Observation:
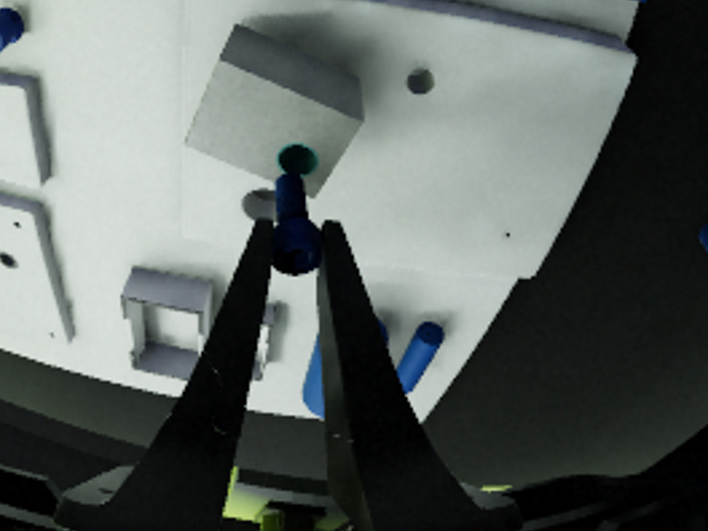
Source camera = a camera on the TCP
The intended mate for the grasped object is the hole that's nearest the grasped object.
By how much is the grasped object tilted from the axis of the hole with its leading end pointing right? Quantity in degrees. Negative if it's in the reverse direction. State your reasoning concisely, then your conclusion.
Leading end at (289, 183)
20 mm back along its center line: (294, 234)
If it were straight, that would be at (282, 232)
The difference has a component of 12.2 px right
At about 4.08 px/mm, that's 12.2 / 4.08 = 3.0 mm
Its tail end leans asin(3.0 / 20) = 9° that way, so its leading end points left
Answer: -9
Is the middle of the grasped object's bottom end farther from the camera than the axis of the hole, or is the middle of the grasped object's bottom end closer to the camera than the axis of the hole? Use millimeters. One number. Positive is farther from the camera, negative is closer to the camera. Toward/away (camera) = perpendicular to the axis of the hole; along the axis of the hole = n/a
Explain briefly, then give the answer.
Leading end at (289, 183), hole at (297, 160)
Gap along the axis ≈ 4.9 mm
Pushed straight in, it lands at (290, 172)
Its miss has a component of 12.6 px farther from the camera
Scale that way ≈ 2.88 px/mm
Offset = 12.6 / 2.88 = 4.4 mm
Answer: 4.4
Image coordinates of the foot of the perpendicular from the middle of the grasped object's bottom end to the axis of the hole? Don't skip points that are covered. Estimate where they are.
(296, 171)
